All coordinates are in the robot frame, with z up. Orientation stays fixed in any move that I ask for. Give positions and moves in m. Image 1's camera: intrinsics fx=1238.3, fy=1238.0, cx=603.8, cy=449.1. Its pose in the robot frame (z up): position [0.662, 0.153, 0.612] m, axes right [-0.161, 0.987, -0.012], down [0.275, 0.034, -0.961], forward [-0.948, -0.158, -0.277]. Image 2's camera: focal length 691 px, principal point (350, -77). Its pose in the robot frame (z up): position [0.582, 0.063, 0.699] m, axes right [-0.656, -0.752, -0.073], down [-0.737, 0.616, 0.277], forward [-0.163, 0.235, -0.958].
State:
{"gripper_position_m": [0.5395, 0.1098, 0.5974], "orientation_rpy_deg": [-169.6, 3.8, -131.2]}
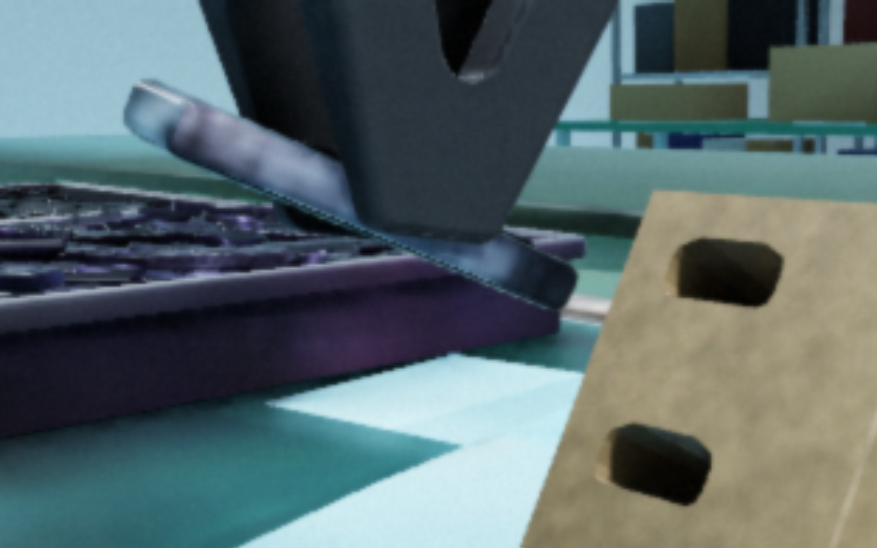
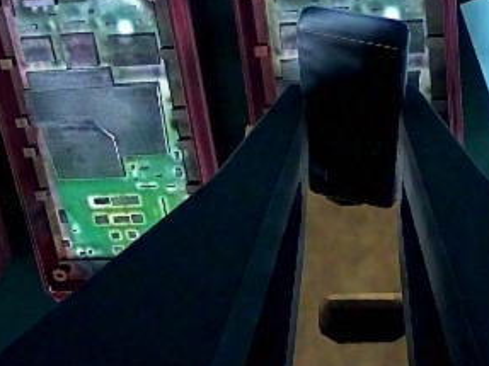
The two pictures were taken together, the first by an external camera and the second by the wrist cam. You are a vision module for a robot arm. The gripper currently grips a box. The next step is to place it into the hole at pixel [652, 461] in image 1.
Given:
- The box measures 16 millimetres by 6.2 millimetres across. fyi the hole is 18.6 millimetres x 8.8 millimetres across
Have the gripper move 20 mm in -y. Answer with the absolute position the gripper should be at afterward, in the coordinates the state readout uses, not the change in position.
[0.5395, 0.0898, 0.5974]
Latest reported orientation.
[-169.6, 3.8, -131.2]
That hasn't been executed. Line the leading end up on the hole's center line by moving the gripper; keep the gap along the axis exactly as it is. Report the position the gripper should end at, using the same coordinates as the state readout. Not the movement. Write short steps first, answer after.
Now at [0.5395, 0.1098, 0.5974]
Move by [0.0058, -0.0032, -0.0112]
x: 0.5395 + 0.0058 = 0.5453
y: 0.1098 - 0.0032 = 0.1066
z: 0.5974 - 0.0112 = 0.5862
Answer: [0.5453, 0.1066, 0.5862]
